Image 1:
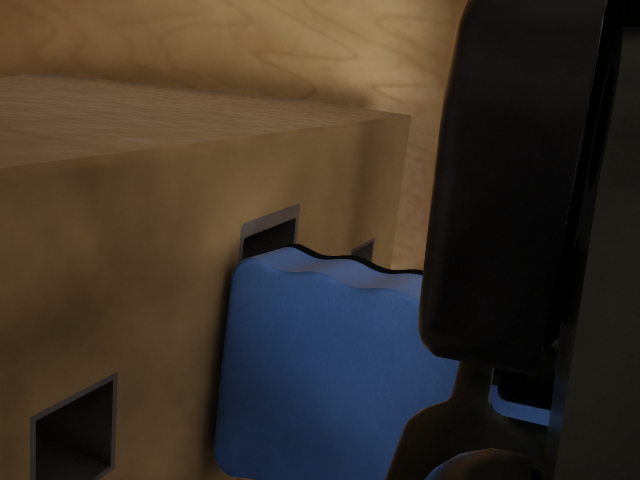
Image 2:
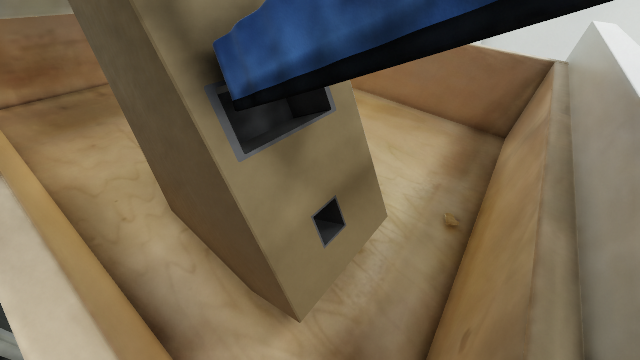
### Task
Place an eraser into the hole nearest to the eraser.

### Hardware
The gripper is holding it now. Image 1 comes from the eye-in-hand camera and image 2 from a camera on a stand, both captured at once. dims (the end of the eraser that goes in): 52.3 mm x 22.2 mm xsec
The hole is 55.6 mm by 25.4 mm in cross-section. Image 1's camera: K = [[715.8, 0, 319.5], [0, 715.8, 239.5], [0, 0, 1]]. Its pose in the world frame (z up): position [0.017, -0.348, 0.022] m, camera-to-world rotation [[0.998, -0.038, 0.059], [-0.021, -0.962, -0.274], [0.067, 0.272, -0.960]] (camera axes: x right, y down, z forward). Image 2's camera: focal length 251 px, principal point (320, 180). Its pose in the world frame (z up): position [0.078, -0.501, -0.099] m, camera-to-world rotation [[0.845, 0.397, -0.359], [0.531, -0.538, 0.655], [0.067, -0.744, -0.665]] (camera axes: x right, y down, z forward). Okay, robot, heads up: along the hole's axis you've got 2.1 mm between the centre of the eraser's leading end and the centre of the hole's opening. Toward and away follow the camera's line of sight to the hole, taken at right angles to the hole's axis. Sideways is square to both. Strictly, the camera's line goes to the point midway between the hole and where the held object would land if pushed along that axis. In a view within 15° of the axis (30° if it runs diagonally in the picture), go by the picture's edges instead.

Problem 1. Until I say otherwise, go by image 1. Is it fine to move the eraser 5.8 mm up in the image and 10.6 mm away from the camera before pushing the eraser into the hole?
No. Twist the eraser 5° counterclockwise, as seen from its rear end. Then make that move, and guide it straight in.

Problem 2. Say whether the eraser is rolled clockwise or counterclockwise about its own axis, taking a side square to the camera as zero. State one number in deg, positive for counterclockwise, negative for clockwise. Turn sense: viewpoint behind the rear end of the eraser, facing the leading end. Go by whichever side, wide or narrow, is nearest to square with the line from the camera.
23
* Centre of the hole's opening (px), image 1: (262, 332)
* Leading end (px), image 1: (244, 351)
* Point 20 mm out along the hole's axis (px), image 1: (333, 353)
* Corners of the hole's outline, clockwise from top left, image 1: (244, 236), (296, 217), (277, 410), (227, 451)
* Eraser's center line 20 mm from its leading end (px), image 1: (320, 373)
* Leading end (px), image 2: (275, 71)
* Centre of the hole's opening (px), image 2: (283, 101)
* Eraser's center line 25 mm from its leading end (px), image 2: (318, 52)
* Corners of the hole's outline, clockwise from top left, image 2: (213, 88), (315, 58), (331, 109), (244, 154)
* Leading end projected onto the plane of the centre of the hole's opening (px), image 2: (272, 72)
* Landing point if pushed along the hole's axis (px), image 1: (236, 349)

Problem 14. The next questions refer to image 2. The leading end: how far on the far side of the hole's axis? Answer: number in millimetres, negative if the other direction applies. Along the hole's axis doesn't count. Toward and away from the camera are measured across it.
-0.1

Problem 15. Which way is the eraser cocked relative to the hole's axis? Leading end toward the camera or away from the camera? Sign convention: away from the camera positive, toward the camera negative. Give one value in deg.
-1
